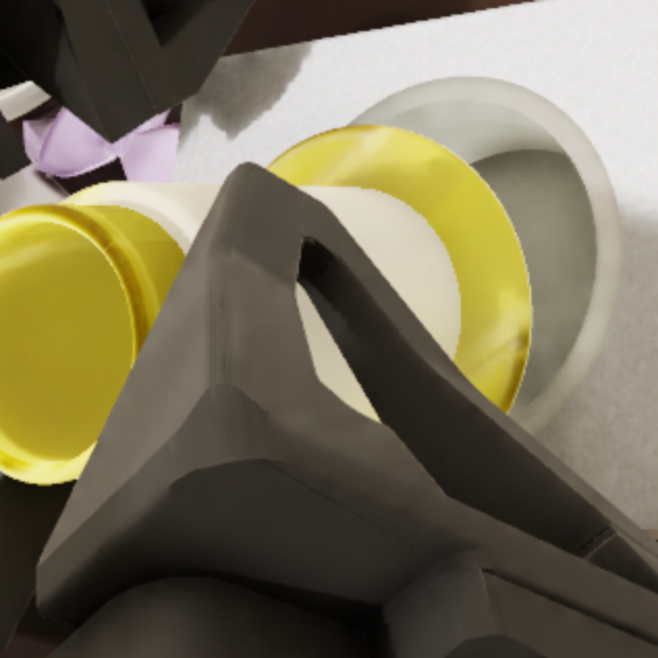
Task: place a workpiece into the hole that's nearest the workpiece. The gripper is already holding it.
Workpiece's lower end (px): (364, 308)
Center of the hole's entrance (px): (432, 266)
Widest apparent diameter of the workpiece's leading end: 371 px
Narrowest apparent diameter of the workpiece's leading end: 314 px
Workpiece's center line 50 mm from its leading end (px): (149, 330)
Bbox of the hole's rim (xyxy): [288, 99, 597, 448]
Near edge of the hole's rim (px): (583, 324)
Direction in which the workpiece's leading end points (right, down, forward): [0.47, 0.08, 0.88]
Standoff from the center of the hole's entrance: 14.3 mm
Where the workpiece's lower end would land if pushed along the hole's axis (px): (411, 325)
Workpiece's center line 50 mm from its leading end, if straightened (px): (146, 228)
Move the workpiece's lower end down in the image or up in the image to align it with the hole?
Up
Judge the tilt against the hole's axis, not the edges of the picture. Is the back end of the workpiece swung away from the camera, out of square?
No
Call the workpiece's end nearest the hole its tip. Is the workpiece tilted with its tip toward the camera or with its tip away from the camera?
It's tilted 6.7° with its tip away from the camera.
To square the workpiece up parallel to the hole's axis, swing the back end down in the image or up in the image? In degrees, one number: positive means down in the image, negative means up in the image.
-12.8
